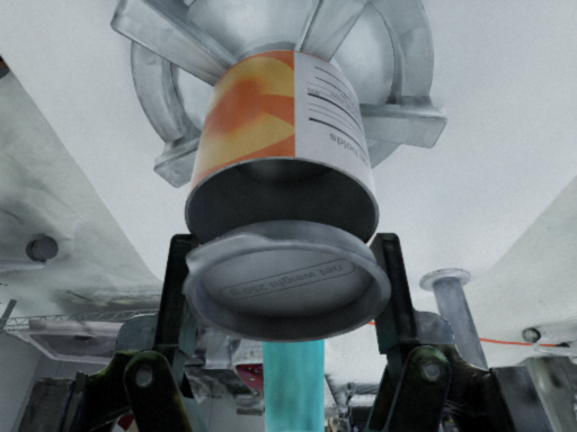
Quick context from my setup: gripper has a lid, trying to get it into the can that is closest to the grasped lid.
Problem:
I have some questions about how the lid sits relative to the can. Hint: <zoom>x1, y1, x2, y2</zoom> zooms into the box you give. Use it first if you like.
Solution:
<zoom>100, 70, 410, 380</zoom>
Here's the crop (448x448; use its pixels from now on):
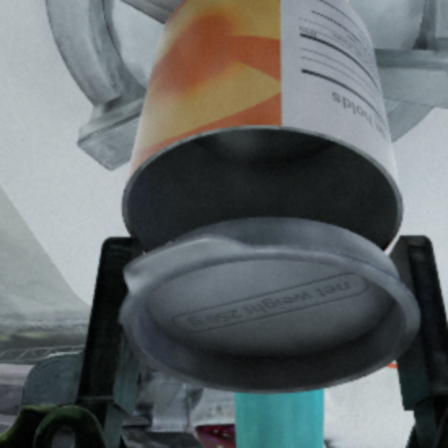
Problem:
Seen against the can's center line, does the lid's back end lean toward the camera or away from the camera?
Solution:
Toward
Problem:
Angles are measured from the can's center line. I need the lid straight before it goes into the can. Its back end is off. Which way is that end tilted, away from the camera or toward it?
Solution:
Toward the camera.
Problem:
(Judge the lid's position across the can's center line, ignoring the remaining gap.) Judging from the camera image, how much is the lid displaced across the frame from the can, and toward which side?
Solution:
2 mm toward the right
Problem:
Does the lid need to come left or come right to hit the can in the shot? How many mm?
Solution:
Left, 2 mm
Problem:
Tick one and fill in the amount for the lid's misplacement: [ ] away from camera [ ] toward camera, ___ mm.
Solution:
Away from camera, 11 mm
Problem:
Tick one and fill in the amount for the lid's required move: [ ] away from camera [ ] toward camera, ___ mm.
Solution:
Toward camera, 11 mm
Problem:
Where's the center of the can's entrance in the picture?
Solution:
[262, 224]
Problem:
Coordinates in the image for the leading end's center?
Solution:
[269, 299]
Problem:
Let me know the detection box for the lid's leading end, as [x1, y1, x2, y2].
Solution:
[138, 217, 400, 356]
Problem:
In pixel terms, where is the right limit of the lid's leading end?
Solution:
[397, 299]
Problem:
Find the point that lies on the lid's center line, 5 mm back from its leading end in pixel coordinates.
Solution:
[269, 318]
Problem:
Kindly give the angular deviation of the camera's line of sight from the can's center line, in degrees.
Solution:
55°
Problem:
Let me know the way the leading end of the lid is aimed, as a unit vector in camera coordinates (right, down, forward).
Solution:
[-0.01, -0.76, 0.66]
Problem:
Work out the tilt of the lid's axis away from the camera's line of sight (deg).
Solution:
59°
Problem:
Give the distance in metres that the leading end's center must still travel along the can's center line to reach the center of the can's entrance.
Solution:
0.014 m
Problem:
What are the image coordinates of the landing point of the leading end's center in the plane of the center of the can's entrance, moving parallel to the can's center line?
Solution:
[269, 249]
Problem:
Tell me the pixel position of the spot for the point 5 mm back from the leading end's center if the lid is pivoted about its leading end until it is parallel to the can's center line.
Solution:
[269, 319]
